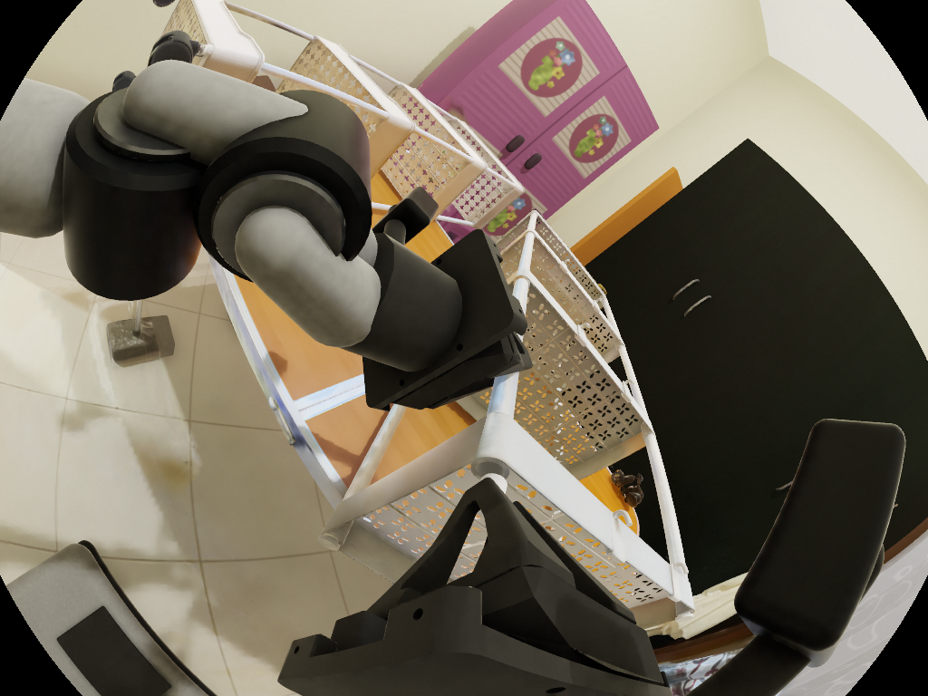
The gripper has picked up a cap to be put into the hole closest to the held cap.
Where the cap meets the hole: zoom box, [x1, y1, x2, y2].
[440, 430, 540, 530]
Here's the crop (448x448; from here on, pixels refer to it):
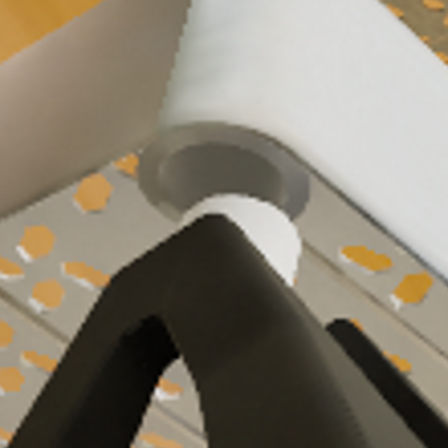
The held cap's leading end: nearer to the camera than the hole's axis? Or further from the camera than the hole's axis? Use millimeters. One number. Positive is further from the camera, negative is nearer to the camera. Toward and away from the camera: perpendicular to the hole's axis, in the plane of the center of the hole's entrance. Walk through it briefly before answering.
Leading end at (241, 231), hole at (222, 185)
Gap along the axis ≈ 2.2 mm
Pushed straight in, it lands at (244, 215)
Its miss has a component of 25.4 px further from the camera
Scale that way ≈ 5.82 px/mm
Offset = 25.4 / 5.82 = 4.4 mm
=> 4.4
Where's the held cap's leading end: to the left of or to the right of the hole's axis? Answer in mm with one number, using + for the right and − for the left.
3.0
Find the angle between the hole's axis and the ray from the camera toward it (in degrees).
50°
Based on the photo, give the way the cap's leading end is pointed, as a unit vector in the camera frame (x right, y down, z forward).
[0.26, -0.48, 0.84]
